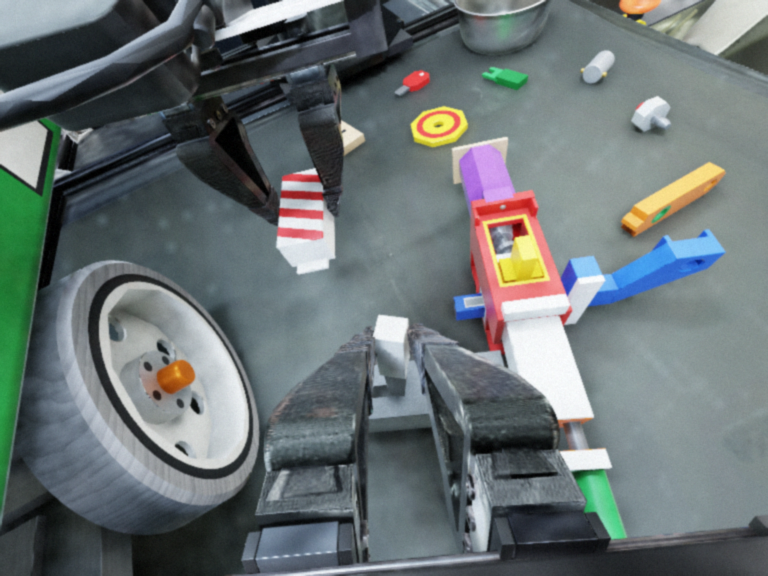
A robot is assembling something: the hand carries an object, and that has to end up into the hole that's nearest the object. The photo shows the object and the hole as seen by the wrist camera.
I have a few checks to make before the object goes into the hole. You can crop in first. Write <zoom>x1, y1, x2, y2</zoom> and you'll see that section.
<zoom>350, 350, 450, 450</zoom>
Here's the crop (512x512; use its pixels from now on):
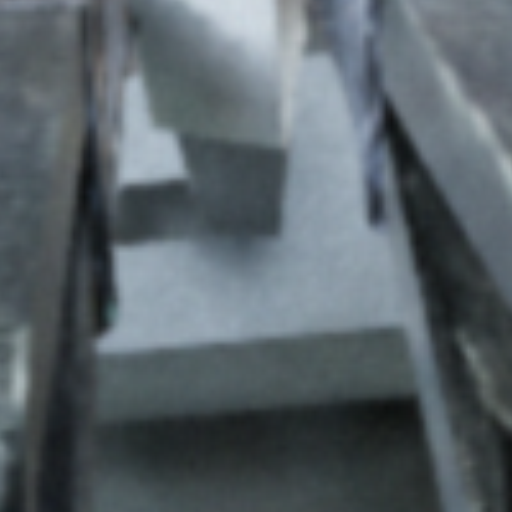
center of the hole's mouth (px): (176, 209)
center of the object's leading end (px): (244, 215)
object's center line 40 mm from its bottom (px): (224, 42)
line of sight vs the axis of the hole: 18.2 degrees
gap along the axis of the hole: 2.1 mm
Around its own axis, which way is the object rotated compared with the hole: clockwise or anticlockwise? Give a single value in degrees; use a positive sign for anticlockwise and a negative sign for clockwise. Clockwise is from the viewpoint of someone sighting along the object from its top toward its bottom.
-13.3
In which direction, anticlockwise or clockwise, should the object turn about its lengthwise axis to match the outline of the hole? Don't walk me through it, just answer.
anticlockwise
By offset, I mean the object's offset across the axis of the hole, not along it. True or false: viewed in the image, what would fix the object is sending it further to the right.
False
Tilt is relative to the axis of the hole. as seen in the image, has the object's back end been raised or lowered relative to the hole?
it's been raised.
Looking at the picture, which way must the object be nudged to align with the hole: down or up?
Up
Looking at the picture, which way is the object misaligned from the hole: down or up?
Down
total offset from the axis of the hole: 8.2 mm
